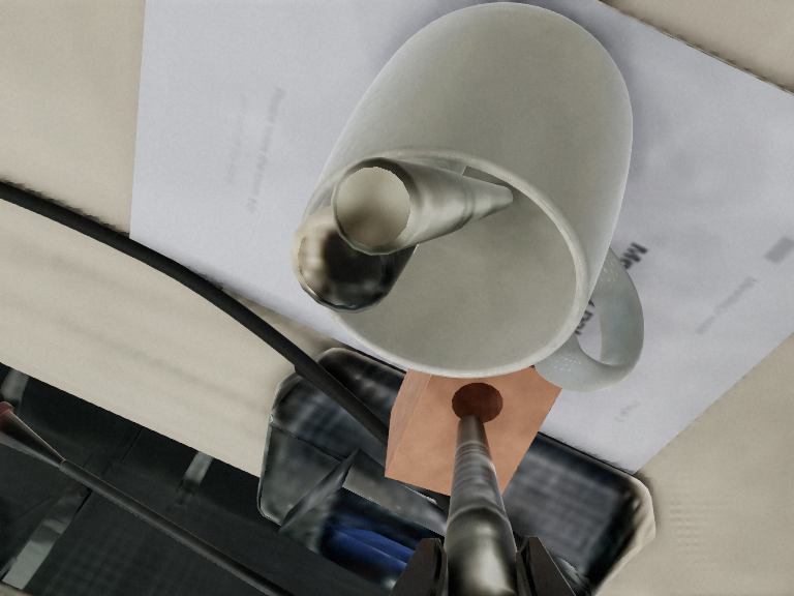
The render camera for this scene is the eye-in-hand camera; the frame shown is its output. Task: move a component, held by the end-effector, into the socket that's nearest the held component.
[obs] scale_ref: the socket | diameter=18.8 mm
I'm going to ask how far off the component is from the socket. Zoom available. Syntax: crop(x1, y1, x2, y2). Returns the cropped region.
crop(350, 340, 590, 580)
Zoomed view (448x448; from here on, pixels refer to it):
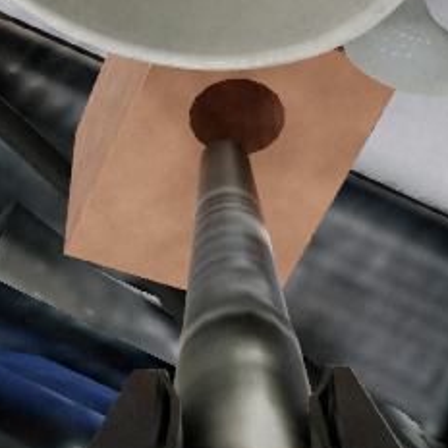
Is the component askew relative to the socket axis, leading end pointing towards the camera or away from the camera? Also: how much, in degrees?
17° away
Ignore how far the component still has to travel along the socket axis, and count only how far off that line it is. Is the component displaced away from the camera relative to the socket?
Yes
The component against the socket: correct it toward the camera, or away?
toward the camera
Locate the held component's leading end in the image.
(224,159)
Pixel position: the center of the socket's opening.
(237,117)
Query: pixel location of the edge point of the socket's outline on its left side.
(188,120)
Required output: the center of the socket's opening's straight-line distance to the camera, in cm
27.3 cm
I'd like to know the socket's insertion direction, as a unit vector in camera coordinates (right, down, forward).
[0.05, -0.48, 0.88]
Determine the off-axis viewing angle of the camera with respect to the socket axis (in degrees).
37
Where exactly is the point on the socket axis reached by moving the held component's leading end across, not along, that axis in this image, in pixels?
(237,129)
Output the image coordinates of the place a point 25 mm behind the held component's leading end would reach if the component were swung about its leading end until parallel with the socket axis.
(229,246)
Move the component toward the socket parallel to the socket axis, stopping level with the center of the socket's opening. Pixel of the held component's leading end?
(223,147)
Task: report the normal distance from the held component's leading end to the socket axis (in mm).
7.8
